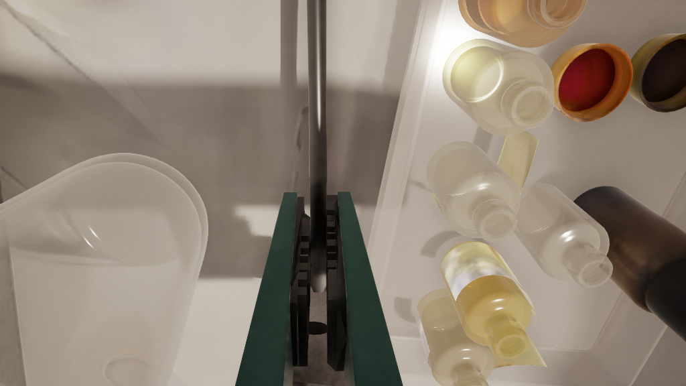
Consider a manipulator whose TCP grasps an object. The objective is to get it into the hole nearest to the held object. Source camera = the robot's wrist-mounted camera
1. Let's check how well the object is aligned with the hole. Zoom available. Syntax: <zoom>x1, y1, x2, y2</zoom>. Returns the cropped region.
<zoom>230, 200, 410, 380</zoom>
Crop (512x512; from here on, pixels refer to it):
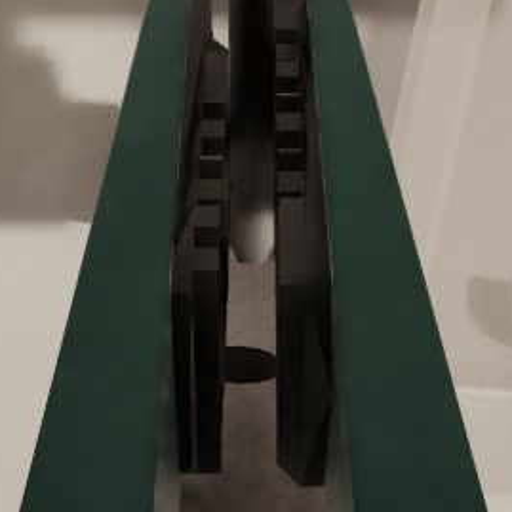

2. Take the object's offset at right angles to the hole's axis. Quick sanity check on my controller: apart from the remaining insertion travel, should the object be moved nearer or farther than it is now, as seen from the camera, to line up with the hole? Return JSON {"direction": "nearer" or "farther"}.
{"direction": "nearer"}

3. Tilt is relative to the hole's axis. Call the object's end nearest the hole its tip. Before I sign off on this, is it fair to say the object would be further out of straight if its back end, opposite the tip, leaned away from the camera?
Yes

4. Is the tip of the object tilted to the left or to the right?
The tip is tilted to the right.

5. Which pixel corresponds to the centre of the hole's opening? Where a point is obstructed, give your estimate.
(239, 364)

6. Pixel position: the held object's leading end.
(254, 261)

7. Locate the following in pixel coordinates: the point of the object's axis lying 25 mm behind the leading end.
(252, 65)

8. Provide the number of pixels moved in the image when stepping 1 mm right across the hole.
8.6

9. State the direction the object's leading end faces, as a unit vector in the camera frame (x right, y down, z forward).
[-0.01, 0.96, 0.29]

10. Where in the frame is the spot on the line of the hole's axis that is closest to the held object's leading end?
(250, 304)

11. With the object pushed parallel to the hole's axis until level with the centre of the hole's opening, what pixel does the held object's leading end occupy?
(244, 320)

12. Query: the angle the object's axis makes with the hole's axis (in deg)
11.8 degrees
